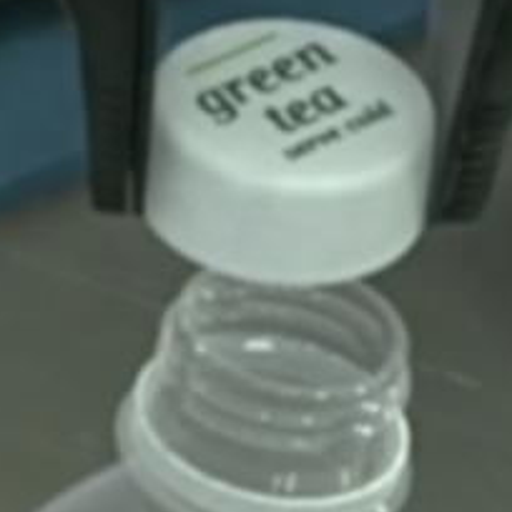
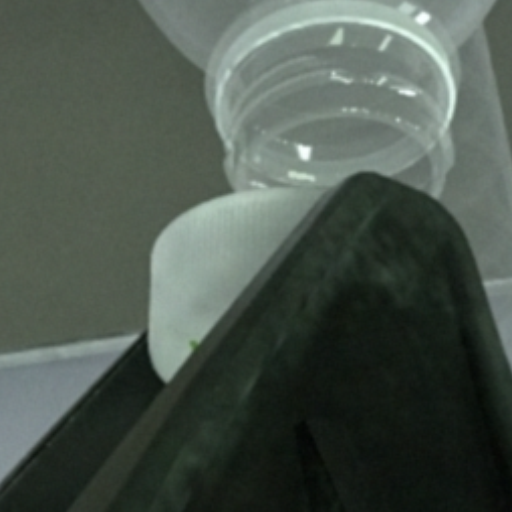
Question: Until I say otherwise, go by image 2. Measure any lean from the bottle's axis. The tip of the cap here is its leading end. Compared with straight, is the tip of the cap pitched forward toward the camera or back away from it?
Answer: The tip is pitched forward toward the camera.
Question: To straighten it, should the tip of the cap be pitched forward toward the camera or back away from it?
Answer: The tip should be pitched back away from the camera.
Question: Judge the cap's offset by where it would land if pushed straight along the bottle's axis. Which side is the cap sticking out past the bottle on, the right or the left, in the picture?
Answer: left
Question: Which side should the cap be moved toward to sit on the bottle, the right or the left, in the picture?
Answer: right
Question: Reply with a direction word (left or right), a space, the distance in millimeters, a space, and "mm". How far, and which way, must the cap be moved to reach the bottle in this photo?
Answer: right 6.3 mm
